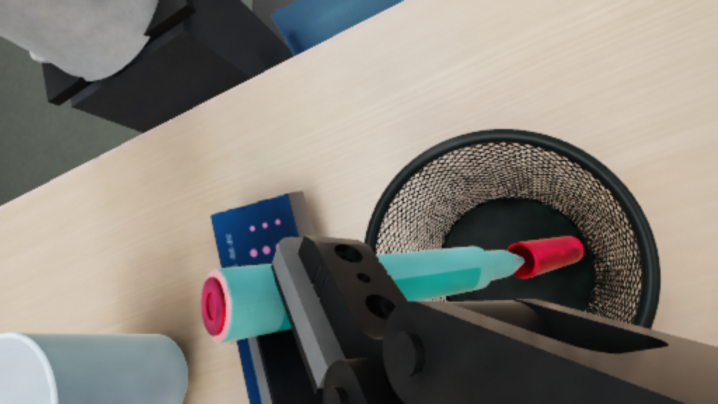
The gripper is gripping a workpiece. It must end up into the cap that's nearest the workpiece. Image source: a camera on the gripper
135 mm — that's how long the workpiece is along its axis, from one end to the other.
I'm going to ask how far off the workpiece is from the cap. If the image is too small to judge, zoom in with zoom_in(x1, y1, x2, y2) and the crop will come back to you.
zoom_in(460, 170, 610, 320)
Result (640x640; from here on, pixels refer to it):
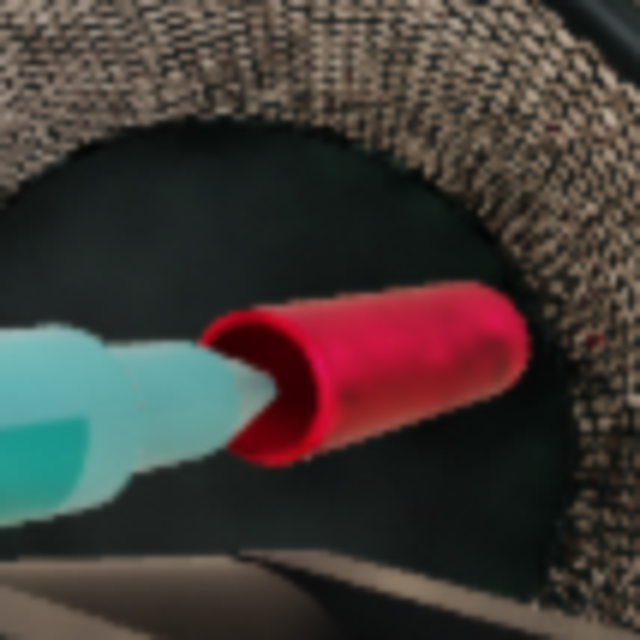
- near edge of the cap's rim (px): [314, 374]
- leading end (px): [263, 388]
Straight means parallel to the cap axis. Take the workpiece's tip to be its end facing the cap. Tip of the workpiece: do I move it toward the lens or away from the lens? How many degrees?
Toward the lens, 7°
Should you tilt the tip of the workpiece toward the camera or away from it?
toward
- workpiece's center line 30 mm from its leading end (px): [97, 412]
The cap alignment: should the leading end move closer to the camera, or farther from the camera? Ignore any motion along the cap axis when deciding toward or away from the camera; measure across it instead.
farther
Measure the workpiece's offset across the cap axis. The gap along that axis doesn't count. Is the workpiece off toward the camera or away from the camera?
toward the camera
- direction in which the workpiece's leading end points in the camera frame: [0.76, 0.02, 0.65]
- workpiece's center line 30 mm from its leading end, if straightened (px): [70, 432]
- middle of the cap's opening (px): [256, 387]
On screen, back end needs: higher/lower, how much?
Lower, 2°
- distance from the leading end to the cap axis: 4.9 mm
